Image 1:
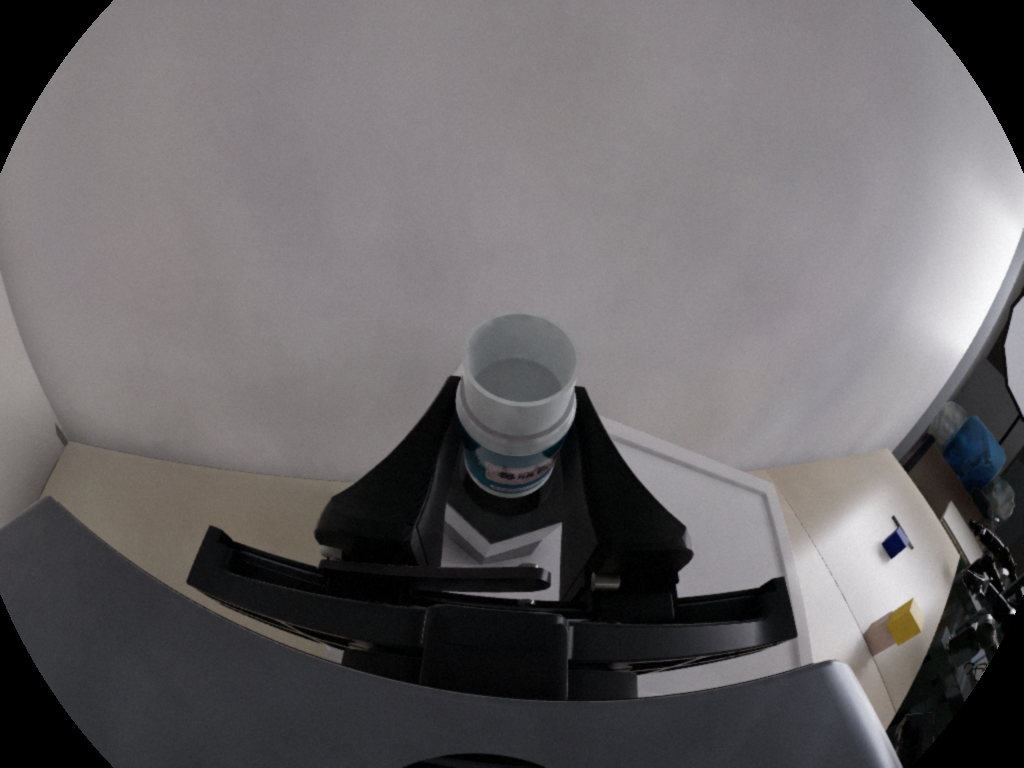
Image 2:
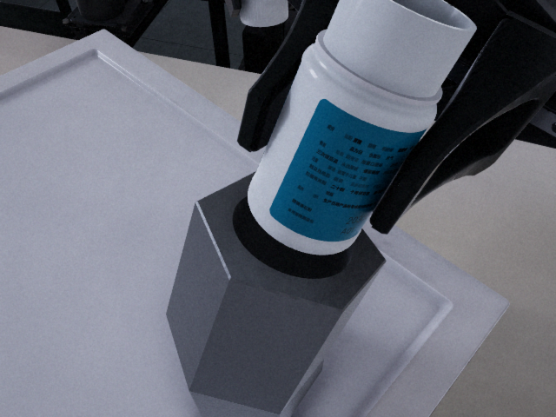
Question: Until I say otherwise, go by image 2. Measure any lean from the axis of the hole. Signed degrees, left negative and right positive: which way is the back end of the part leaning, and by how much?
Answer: +3°
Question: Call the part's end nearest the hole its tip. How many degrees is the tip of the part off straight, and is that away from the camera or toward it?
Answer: 2°, away from the camera
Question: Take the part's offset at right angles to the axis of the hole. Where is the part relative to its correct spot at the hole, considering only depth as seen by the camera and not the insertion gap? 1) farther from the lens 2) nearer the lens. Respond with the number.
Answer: 2
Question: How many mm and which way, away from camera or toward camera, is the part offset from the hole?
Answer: 2.5 mm toward the camera.
